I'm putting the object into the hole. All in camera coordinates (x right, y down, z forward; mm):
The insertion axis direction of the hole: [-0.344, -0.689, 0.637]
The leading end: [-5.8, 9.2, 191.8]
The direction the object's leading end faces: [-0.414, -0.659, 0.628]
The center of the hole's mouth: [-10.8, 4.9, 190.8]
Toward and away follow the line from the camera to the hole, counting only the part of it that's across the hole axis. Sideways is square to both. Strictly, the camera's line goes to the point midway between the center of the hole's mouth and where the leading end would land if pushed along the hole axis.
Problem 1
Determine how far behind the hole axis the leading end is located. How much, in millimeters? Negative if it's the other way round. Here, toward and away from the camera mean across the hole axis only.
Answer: 4.4

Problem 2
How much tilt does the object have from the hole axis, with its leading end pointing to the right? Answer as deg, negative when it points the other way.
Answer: -4.4

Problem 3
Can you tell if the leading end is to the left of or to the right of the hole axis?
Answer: right
